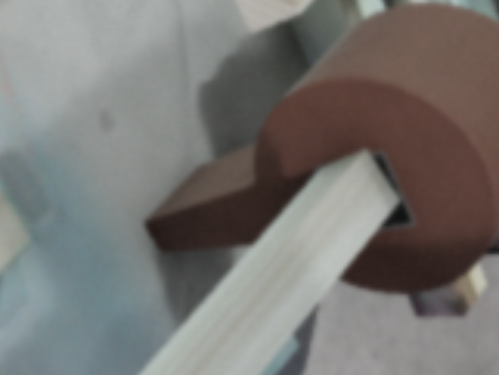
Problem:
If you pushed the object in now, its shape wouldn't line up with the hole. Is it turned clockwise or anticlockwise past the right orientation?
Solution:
It's turned anticlockwise past it.

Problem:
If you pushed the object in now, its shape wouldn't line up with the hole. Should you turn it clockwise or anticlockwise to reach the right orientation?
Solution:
Turn it clockwise.

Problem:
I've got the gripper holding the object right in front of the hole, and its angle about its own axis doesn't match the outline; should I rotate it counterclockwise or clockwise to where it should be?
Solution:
Rotate it 10° clockwise.

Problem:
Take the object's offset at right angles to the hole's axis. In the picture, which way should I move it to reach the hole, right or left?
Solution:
right

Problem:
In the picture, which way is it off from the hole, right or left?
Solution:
left

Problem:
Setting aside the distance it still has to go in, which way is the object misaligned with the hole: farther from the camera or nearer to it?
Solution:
Nearer
